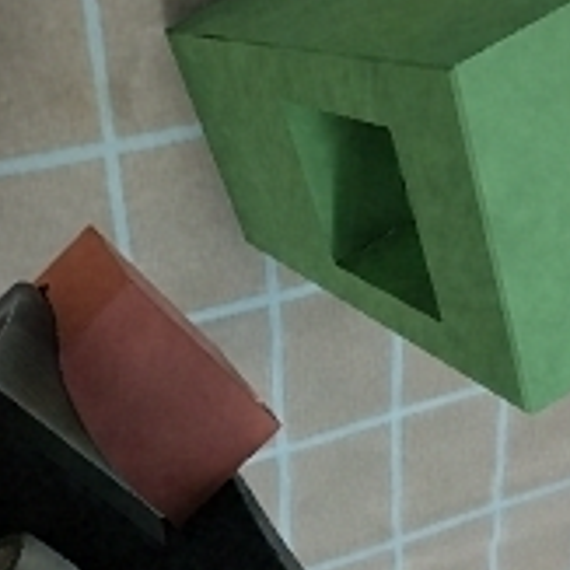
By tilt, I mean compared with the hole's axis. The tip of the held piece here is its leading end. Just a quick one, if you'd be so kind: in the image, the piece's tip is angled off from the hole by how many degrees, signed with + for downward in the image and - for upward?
-15.0°
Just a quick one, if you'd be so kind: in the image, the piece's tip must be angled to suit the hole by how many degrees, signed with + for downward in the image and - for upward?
+15.0°
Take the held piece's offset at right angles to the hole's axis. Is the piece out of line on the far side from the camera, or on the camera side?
On the camera side, 9 mm.
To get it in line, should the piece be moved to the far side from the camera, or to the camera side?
To the far side from the camera, 9 mm.
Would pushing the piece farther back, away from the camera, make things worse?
No
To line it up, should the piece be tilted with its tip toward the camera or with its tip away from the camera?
Tilt it 12.4° with its tip away from the camera.
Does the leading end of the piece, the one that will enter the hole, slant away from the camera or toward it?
toward
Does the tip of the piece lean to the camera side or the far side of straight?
It leans to the camera side, by 12.4°.
